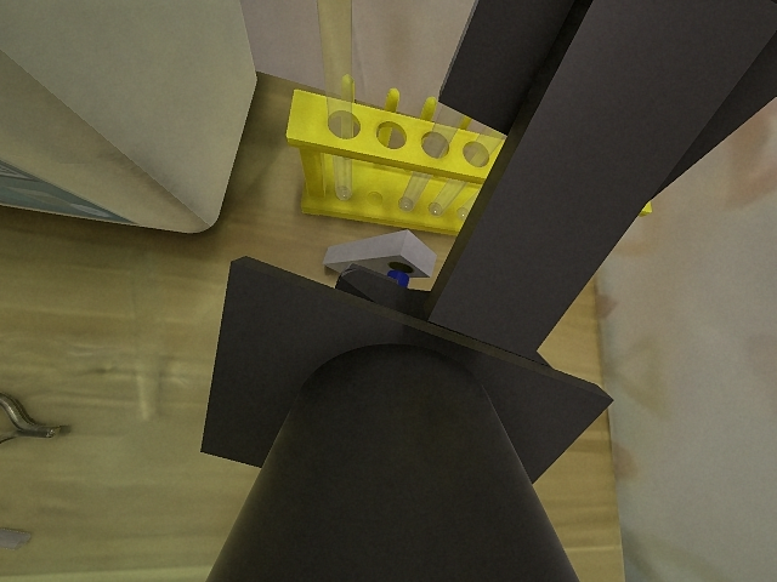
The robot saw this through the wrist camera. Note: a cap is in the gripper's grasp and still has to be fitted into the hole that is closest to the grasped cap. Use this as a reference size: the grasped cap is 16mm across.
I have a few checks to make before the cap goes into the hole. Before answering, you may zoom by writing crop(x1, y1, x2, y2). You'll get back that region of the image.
crop(330, 200, 460, 330)
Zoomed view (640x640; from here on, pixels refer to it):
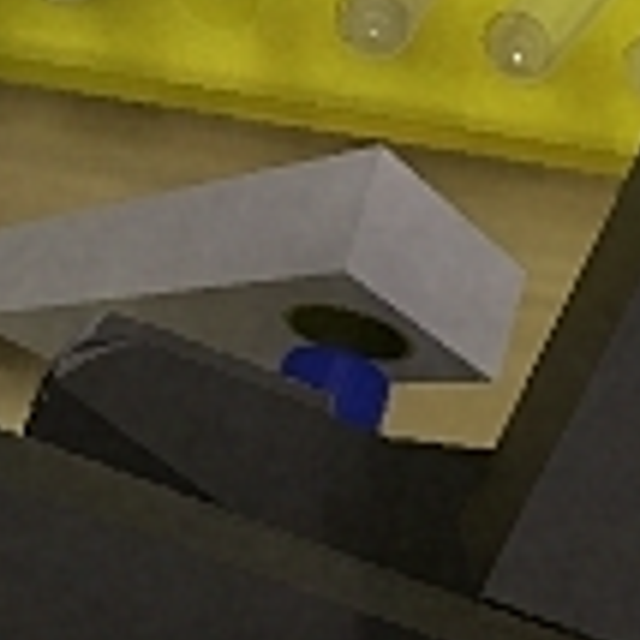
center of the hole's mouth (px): [349, 334]
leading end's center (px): [337, 370]
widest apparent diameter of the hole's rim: 124 px
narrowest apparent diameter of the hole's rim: 43 px
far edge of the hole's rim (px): [343, 353]
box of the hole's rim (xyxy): [289, 306, 409, 360]
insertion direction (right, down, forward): [0.28, -0.93, 0.24]
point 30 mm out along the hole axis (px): [288, 541]
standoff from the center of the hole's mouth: 4.0 mm
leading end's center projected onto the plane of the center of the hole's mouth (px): [345, 344]

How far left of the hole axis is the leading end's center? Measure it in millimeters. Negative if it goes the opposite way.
0.1

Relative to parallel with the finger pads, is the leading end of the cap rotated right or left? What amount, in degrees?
Can't tell exactly from this view: somewhere between 46° left and 27° right. I'd look again from closer, or from another side.

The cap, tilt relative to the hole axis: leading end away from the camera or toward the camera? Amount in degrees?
away, 3°

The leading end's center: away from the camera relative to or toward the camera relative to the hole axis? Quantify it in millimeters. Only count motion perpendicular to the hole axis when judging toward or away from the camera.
Hard to tell from this view: probably between 2.0 mm away and 13.0 mm away. I'd look again from closer, or from another side.
